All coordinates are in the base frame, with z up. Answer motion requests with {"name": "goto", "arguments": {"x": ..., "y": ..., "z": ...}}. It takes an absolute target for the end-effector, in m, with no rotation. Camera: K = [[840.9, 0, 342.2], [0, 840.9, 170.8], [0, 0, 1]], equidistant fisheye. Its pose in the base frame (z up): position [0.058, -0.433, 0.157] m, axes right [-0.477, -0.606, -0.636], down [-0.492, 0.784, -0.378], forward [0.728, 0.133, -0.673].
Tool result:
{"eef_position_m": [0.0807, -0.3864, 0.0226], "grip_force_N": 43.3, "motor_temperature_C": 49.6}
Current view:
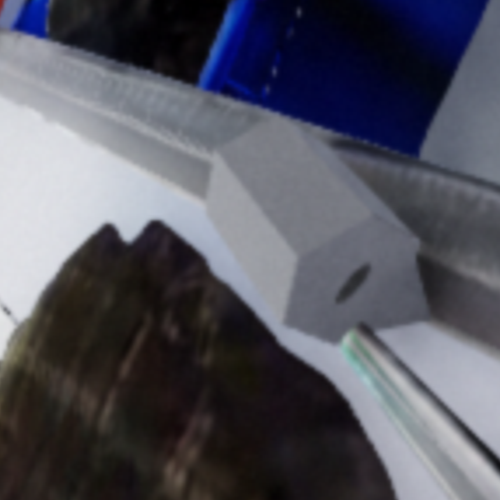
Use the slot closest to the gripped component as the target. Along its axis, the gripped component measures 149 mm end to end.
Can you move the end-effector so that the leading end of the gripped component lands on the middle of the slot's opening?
{"name": "goto", "arguments": {"x": 0.0880, "y": -0.3940, "z": 0.0228}}

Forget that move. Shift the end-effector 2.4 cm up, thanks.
{"name": "goto", "arguments": {"x": 0.0807, "y": -0.3864, "z": 0.0466}}
